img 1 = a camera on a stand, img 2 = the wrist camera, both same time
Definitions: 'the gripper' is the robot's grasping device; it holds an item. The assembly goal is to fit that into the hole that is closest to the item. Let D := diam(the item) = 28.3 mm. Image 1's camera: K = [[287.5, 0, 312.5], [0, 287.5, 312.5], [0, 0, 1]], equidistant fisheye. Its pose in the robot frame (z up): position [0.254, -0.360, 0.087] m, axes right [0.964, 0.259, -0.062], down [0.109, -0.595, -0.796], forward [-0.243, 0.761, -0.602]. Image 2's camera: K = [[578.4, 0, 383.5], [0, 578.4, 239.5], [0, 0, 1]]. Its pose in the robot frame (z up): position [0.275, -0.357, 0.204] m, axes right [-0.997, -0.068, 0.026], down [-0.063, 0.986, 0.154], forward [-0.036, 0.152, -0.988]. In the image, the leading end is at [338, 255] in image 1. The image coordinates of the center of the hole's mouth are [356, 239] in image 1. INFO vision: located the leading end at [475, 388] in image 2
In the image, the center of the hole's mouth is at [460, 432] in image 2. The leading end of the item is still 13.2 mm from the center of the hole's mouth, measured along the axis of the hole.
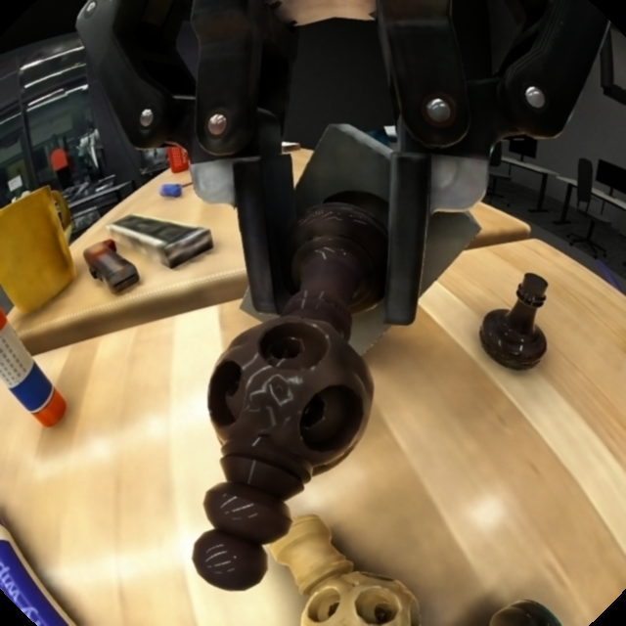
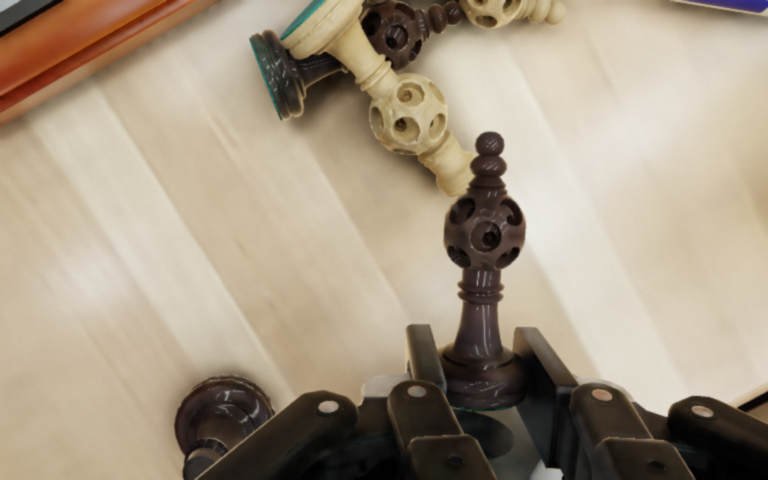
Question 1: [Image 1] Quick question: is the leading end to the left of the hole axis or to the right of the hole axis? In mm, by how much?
left, 3 mm
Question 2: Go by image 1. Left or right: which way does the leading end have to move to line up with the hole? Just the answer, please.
right
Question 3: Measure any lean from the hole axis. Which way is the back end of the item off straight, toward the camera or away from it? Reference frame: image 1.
Toward the camera, by 2°.
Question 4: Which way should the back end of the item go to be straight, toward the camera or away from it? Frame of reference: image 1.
Away from the camera, by 2°.
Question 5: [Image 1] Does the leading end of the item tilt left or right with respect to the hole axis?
left
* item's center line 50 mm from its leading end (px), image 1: [281, 437]
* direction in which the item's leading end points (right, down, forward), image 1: [0.21, -0.59, 0.78]
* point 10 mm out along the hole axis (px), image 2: [463, 398]
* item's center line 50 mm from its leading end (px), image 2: [483, 206]
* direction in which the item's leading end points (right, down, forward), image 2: [-0.01, 0.99, 0.17]
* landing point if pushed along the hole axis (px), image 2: [471, 434]
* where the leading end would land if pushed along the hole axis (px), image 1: [347, 235]
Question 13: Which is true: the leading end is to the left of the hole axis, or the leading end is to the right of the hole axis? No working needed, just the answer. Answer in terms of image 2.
right
